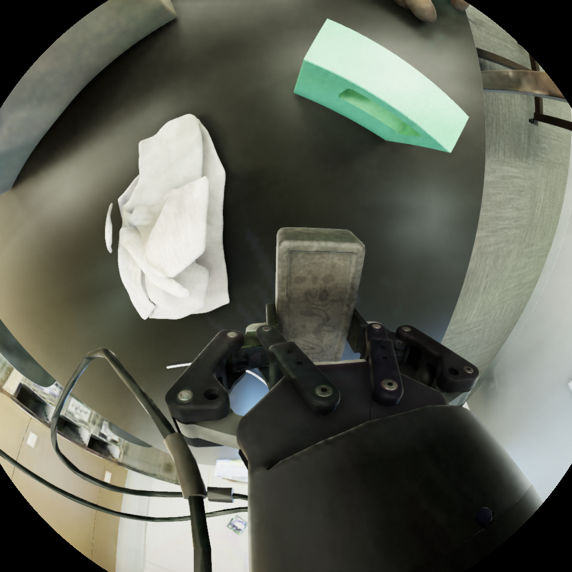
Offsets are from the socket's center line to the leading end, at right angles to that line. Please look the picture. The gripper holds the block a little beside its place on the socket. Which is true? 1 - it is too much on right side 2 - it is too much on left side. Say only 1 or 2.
1

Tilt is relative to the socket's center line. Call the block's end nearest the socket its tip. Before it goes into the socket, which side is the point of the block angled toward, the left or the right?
It's angled toward the left.

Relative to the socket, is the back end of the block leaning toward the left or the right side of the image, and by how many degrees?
Toward the right side, 22 degrees

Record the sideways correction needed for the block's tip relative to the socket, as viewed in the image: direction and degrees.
Right, 22°

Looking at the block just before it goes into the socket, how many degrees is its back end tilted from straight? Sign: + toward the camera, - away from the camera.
+2°

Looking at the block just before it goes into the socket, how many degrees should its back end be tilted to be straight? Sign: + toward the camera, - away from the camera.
-2°

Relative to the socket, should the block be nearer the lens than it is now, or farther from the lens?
Farther

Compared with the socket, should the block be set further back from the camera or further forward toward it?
Further back

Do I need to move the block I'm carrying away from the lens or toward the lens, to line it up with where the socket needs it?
I need to move it away from the lens.
